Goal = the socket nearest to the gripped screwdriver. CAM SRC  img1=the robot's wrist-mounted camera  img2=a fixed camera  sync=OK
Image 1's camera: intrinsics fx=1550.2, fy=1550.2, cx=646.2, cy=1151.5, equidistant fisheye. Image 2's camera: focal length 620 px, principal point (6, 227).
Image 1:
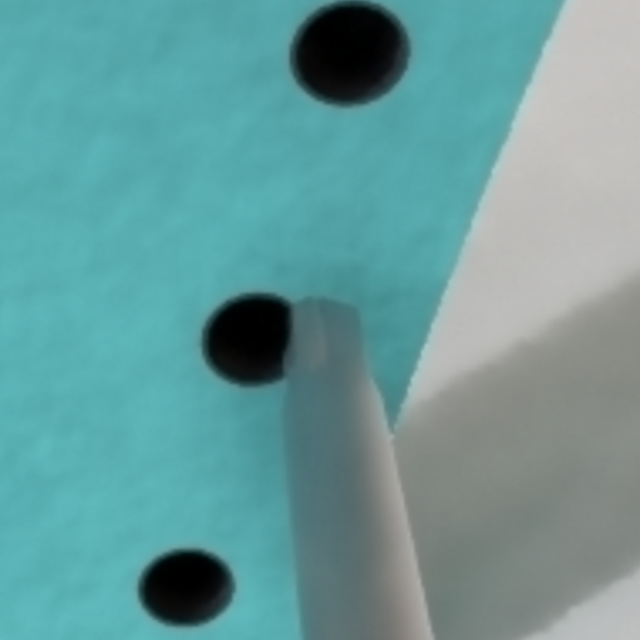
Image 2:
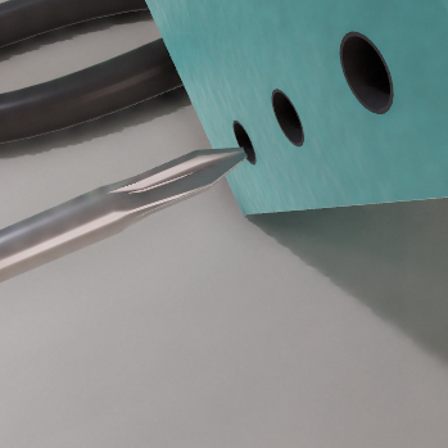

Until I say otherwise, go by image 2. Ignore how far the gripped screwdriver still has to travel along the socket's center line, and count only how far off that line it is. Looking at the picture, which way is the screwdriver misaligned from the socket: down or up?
Down
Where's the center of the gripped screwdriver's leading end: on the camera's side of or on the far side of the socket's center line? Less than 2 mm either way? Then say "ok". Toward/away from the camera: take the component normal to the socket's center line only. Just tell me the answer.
Camera's side
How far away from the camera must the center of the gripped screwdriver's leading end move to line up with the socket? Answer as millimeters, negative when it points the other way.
+7.1
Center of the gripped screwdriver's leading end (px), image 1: (315, 304)
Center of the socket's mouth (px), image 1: (255, 340)
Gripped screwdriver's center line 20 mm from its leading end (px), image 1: (335, 446)
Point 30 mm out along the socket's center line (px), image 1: (272, 571)
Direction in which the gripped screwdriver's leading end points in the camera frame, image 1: [-0.22, -0.81, 0.55]
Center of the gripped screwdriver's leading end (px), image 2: (244, 152)
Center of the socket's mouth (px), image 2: (287, 118)
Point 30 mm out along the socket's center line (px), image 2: (60, 217)
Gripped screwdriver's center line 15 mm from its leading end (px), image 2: (119, 205)
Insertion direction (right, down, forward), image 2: [0.91, -0.40, -0.13]
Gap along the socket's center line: 8.0 mm
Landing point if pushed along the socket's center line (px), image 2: (313, 122)
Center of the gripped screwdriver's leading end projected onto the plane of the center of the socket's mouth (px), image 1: (309, 258)
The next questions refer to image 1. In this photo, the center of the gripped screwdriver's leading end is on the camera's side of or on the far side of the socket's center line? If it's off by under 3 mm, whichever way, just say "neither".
Camera's side
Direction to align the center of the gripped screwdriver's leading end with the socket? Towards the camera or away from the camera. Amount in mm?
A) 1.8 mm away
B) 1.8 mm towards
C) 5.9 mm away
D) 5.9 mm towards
C
